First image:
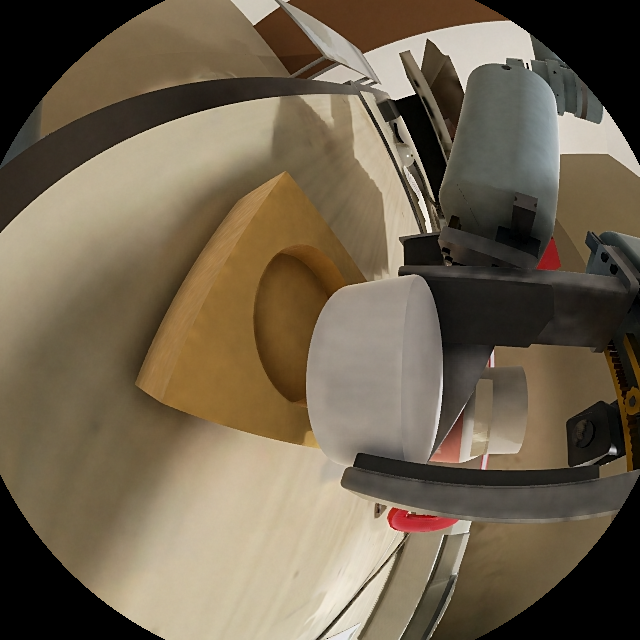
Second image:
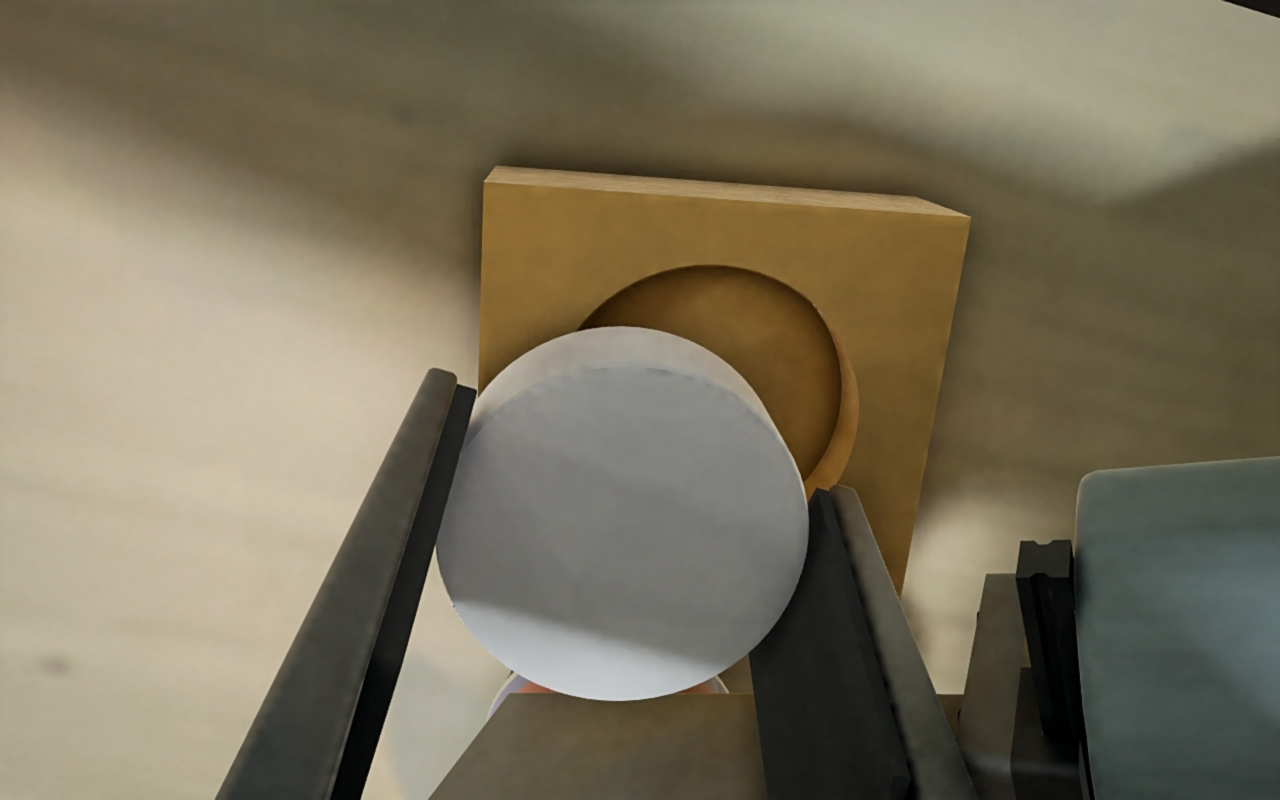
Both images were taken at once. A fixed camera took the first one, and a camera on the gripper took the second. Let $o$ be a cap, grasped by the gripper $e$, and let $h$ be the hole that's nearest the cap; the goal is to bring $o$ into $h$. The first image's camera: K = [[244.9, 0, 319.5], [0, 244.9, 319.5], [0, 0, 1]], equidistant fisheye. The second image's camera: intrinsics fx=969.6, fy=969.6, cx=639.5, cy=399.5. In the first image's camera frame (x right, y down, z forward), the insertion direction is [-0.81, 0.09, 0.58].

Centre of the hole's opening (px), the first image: (318, 324)
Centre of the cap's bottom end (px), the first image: (363, 375)
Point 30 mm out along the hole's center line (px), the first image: (406, 315)
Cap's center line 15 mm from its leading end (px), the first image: (413, 376)
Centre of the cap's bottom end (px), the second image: (618, 487)
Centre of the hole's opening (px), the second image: (703, 420)
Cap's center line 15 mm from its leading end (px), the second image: (623, 529)
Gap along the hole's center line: 1.7 cm
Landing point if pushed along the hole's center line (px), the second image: (614, 448)
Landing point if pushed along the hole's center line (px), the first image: (317, 374)
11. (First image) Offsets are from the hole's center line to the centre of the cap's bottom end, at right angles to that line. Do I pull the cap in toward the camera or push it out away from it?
Push it out away from the camera, 1 mm.
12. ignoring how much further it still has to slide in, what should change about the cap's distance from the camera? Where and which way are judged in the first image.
make it farther
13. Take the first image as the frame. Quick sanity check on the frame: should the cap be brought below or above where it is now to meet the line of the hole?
Above
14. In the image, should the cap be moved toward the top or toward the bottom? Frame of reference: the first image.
Top
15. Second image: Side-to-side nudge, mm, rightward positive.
16 mm
